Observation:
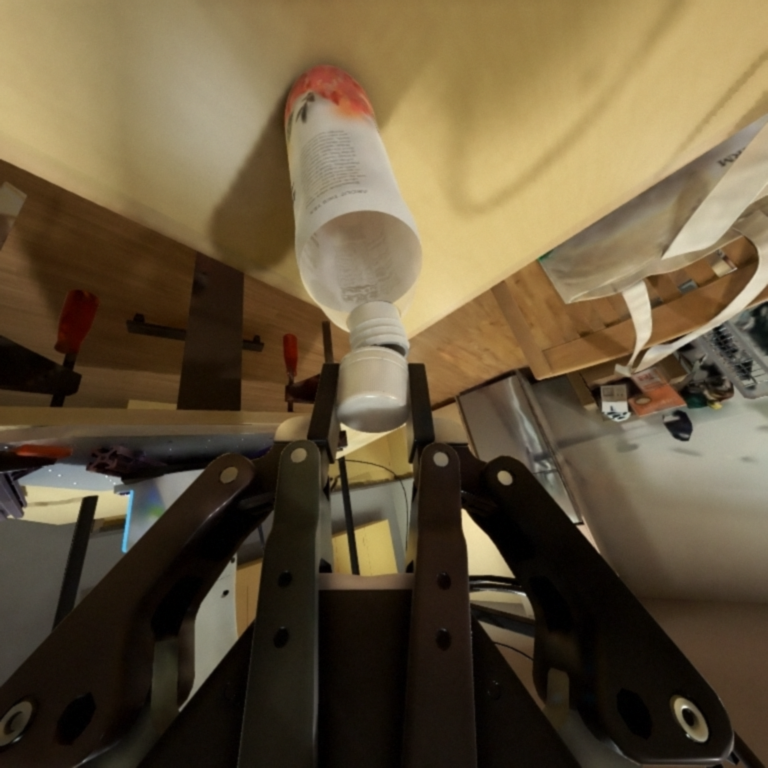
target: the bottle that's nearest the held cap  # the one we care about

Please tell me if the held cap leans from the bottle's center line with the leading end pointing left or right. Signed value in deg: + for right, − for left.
9.6

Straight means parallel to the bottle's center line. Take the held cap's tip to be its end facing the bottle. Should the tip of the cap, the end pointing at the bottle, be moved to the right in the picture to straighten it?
No

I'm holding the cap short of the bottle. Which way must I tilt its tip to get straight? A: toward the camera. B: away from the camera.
A

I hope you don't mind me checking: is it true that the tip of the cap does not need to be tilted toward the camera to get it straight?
No

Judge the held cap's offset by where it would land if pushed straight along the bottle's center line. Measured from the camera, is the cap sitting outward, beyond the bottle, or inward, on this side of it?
Outward

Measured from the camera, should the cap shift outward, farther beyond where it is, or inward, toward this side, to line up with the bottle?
Inward

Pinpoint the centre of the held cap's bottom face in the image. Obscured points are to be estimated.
[374, 372]

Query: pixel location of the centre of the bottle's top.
[382, 357]

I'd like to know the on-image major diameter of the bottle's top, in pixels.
55

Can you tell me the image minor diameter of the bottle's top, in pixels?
27

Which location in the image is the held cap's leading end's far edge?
[378, 393]

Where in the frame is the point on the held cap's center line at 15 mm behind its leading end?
[373, 399]

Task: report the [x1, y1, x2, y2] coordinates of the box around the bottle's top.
[354, 341, 409, 370]

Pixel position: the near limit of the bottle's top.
[379, 342]

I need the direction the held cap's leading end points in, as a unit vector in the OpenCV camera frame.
[0.00, -0.77, 0.64]

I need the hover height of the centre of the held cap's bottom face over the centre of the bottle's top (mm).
5.4

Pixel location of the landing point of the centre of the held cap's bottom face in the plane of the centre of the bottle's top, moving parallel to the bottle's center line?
[372, 361]

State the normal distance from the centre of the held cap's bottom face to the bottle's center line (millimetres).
5.4
